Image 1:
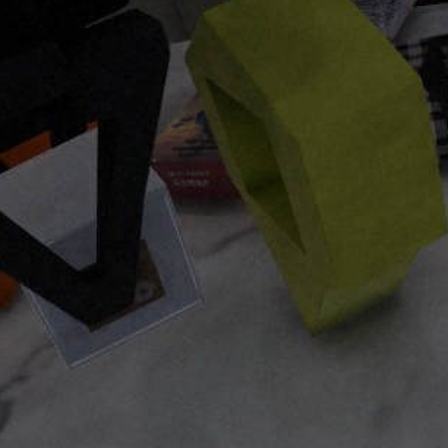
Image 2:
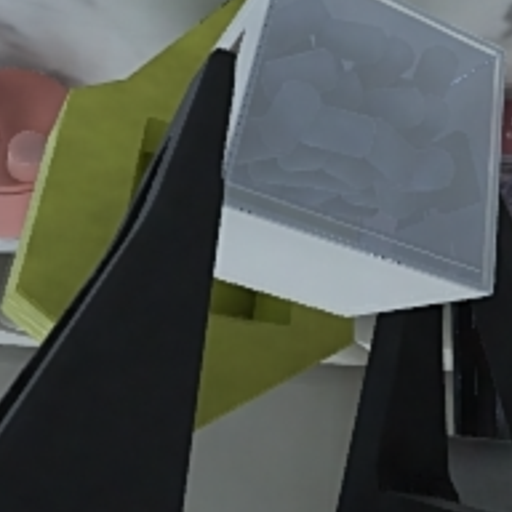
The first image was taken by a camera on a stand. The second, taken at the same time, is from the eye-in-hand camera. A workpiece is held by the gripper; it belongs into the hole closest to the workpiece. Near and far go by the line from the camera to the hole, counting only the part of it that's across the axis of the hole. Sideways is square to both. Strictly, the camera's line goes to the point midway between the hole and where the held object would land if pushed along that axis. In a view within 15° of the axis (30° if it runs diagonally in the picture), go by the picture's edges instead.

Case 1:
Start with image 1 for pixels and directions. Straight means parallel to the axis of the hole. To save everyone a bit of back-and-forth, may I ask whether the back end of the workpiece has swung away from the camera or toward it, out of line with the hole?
Toward
